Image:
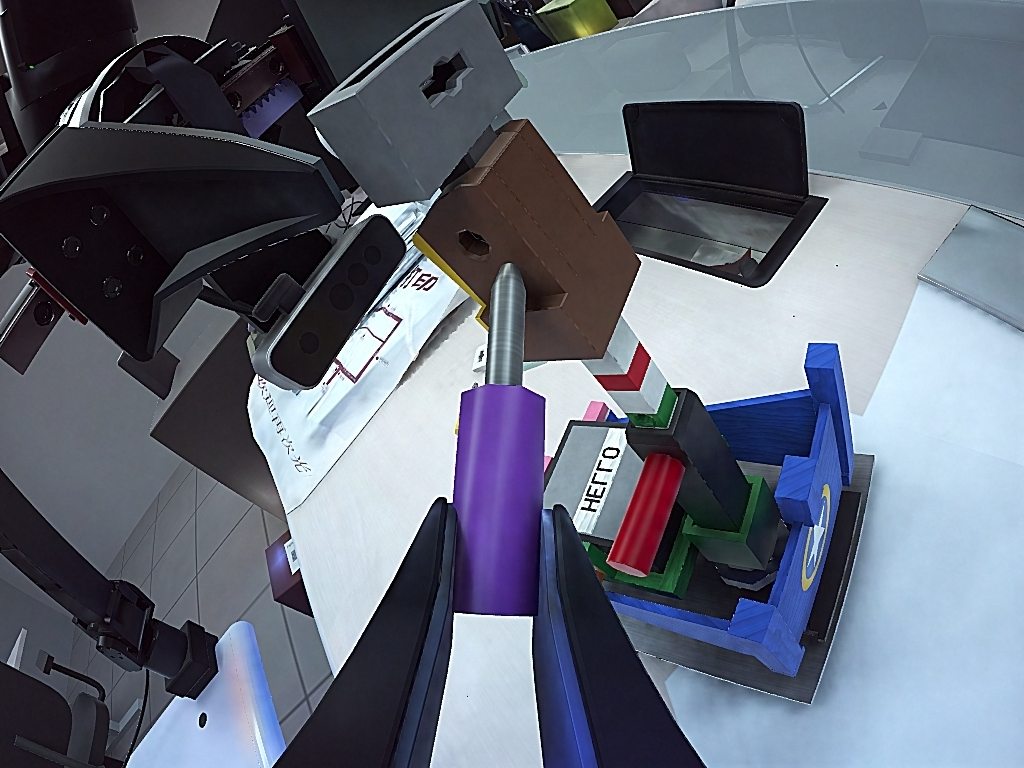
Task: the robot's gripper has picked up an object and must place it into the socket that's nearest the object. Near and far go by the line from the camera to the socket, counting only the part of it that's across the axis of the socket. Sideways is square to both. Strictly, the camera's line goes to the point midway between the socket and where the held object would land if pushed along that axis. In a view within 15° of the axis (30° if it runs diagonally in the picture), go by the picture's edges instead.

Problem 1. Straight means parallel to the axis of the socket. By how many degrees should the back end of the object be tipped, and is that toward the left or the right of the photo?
21°, toward the left.
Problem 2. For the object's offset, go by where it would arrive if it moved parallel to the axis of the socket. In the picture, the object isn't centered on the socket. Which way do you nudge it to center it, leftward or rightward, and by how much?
Leftward, 9.3 mm
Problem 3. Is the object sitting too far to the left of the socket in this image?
No
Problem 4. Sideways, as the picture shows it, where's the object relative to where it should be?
Too far right
